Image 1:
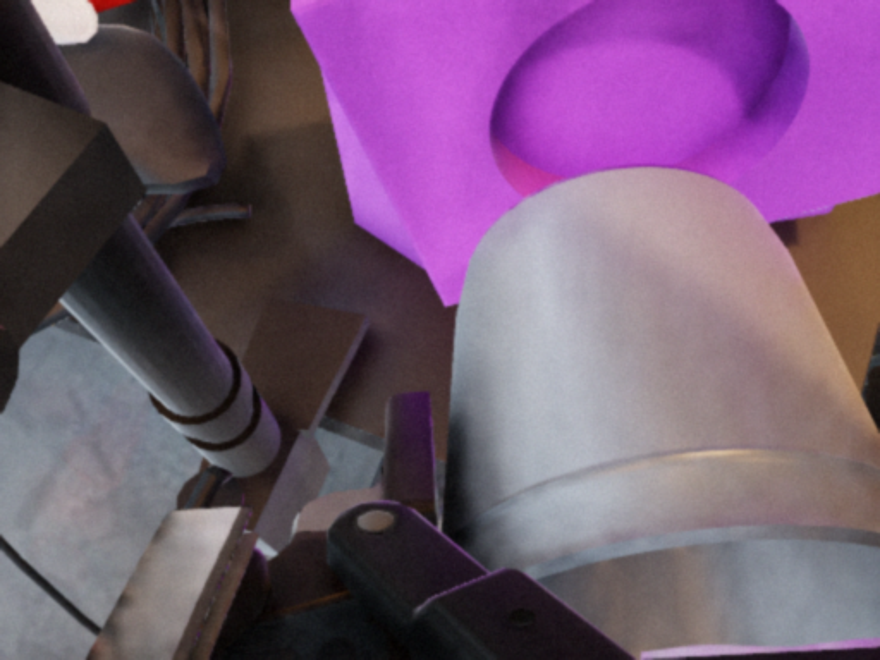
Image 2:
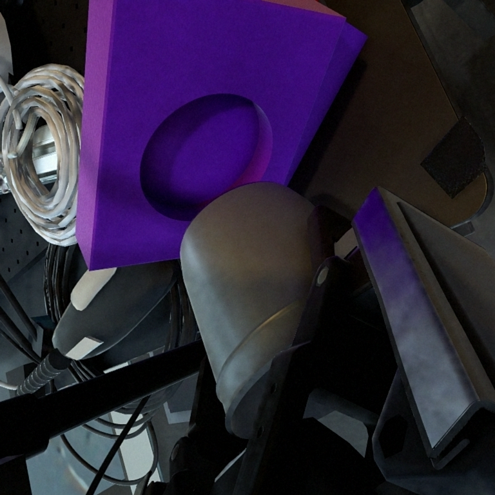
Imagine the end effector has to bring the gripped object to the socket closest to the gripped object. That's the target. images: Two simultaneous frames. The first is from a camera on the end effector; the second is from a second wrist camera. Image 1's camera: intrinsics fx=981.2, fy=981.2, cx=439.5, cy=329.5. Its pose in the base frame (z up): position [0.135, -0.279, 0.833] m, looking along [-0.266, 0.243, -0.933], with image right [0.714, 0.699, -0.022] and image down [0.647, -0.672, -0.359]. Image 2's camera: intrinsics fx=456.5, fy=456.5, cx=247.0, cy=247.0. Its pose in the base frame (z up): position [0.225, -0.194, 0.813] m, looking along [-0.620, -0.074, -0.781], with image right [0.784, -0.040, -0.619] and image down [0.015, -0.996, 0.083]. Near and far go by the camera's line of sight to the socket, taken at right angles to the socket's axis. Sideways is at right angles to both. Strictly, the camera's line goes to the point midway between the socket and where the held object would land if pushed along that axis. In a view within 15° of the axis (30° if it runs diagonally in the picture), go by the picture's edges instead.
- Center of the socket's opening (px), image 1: (647, 114)
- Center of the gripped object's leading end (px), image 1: (613, 266)
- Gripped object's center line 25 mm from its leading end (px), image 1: (634, 375)
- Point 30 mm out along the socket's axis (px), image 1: (682, 225)
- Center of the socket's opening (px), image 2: (210, 163)
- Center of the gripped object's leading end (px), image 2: (241, 233)
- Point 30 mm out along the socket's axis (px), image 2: (241, 201)
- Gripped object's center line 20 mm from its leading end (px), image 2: (262, 266)
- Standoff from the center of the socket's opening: 33.2 mm
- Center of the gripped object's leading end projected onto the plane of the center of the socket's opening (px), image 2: (208, 189)
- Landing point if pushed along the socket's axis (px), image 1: (581, 143)
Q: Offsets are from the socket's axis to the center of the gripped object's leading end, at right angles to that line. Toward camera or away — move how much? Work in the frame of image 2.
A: 12.3 mm toward the camera.
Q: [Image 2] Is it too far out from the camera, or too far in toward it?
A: Too far out from the camera, 12.3 mm.
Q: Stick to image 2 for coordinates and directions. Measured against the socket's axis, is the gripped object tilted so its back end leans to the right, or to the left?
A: Left
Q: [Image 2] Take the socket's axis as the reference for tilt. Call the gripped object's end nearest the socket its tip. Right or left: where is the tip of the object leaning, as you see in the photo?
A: right
